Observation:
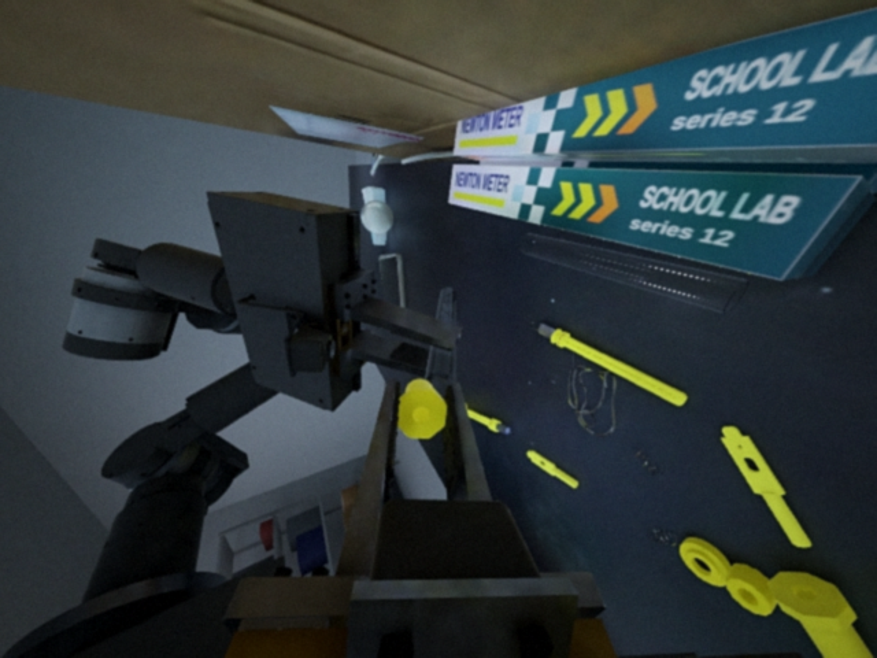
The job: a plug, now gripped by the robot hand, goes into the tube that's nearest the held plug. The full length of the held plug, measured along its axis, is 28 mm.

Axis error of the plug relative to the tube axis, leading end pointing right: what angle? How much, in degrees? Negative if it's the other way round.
-7
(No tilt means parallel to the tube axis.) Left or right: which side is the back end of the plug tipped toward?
Right
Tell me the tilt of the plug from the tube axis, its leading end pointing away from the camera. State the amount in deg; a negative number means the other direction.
+22
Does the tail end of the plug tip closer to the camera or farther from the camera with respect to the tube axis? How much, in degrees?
22° closer
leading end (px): (419, 392)
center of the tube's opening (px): (439, 386)
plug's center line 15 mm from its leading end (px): (420, 403)
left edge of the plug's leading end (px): (405, 391)
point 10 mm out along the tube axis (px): (438, 398)
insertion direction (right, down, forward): [0.06, -0.48, 0.87]
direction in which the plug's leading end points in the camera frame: [-0.10, -0.13, 0.99]
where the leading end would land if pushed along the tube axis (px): (420, 385)
